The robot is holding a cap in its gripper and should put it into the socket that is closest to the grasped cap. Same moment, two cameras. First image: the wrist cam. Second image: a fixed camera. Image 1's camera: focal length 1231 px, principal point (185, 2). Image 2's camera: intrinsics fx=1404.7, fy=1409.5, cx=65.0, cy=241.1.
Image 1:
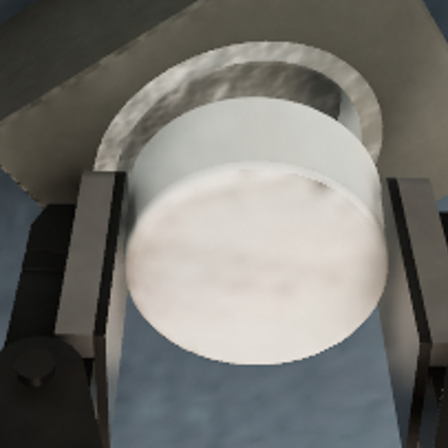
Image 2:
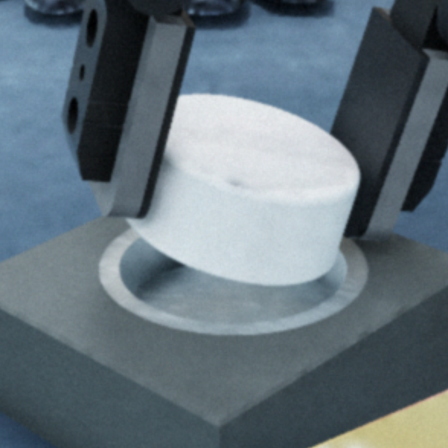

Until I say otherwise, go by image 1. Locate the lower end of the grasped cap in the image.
(253, 200)
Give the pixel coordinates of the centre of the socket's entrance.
(240, 161)
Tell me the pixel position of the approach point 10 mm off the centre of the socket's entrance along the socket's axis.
(257, 203)
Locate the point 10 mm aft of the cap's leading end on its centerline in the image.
(254, 241)
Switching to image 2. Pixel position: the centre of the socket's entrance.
(231, 265)
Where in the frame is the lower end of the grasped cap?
(227, 225)
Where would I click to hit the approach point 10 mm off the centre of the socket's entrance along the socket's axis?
(232, 216)
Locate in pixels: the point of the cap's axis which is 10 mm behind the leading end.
(242, 177)
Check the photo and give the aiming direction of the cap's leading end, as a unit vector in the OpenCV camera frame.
[-0.21, 0.85, 0.48]
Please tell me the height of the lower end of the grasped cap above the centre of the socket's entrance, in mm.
7
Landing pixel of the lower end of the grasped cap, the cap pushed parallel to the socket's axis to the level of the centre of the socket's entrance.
(227, 260)
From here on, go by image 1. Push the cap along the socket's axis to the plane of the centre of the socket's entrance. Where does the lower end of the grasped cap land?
(242, 169)
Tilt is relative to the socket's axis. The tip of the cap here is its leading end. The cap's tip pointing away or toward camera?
away
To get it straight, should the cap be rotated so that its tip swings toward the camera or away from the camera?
Toward the camera
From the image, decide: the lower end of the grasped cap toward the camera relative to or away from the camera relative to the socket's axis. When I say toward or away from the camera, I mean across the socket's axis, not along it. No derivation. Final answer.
Away
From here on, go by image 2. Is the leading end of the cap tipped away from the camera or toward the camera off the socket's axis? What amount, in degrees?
0.3° away
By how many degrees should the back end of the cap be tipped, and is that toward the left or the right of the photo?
15.5°, toward the left.
